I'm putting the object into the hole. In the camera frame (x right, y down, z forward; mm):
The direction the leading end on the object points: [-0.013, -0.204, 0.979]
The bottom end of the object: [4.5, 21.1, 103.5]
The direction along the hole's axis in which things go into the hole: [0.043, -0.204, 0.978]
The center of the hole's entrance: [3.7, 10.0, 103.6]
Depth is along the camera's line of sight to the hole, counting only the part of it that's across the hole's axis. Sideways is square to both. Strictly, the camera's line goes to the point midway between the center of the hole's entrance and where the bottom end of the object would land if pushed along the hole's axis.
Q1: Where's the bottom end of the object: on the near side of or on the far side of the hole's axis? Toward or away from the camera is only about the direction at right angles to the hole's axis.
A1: far side
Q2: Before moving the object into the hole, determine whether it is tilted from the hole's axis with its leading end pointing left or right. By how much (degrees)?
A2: left, 3 degrees
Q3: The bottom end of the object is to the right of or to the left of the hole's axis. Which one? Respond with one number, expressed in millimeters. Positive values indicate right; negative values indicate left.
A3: 1
